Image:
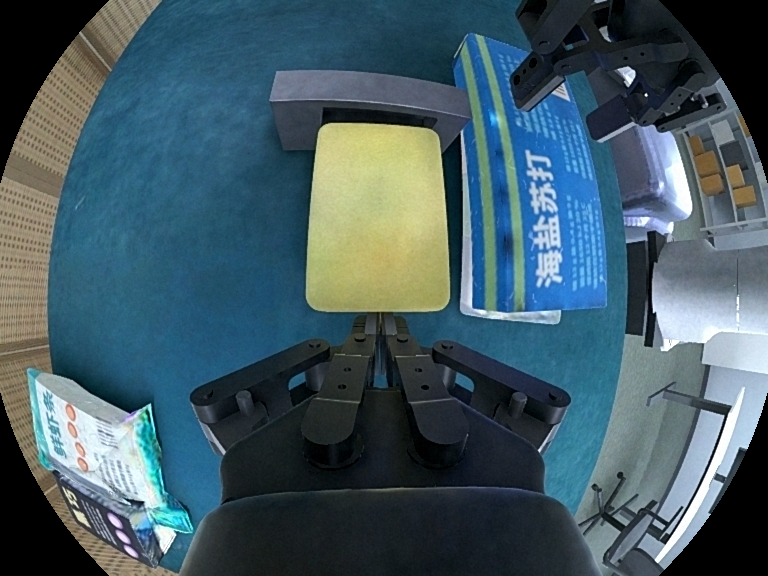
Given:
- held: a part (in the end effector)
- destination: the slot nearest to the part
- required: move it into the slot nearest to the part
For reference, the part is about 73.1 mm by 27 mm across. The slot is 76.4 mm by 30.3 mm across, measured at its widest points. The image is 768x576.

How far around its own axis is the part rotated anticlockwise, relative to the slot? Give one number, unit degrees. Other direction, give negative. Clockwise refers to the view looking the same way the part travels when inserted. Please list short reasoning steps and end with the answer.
Across its leading end, its midline runs from [326, 134] to [428, 139]
Matched to the slot, that would run from [326, 132] to [427, 142]
So it's rolled about 5° anticlockwise
Final answer: 5

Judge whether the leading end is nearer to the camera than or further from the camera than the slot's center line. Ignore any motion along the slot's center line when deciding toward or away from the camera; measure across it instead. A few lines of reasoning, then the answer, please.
Leading end at [378, 135], slot at [377, 123]
Gap along the axis ≈ 12.7 mm
Pushed straight in, it lands at [378, 120]
Its miss has a component of 3.0 px nearer to the camera
Scale that way ≈ 0.82 px/mm
Offset = 3.0 / 0.82 = 3.7 mm
Final answer: Nearer

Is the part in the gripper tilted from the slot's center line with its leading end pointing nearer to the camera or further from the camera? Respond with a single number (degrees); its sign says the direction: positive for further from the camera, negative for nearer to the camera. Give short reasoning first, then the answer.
If it were straight, the part would be seen about 57° from end-on
It's seen about 52° from end-on
Its tail end leans 57 - 52 = 5° nearer to the camera, so its leading end points further from the camera
Final answer: 5
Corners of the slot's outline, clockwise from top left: [319, 107], [439, 118], [424, 140], [320, 132]
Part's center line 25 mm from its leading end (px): [377, 167]
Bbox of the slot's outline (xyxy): [319, 107, 439, 140]
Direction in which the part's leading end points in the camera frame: [0.00, -0.99, 0.10]
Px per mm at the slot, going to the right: 1.5
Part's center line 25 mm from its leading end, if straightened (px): [378, 169]
